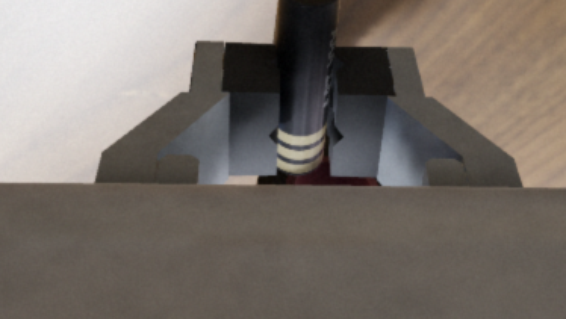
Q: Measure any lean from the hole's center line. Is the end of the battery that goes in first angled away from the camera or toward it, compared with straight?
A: away
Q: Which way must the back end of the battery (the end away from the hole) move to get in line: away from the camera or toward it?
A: Away from the camera
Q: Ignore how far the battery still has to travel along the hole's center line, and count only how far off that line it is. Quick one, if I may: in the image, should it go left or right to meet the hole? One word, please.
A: right
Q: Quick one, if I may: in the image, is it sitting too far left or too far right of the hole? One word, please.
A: left
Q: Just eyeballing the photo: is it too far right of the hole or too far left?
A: It's too far left.
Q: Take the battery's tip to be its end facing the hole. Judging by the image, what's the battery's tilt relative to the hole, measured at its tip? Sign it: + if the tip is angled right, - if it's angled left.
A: 2.1°
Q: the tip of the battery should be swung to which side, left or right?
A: left
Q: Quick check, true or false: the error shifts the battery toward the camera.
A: False
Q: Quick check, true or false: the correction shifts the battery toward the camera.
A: True
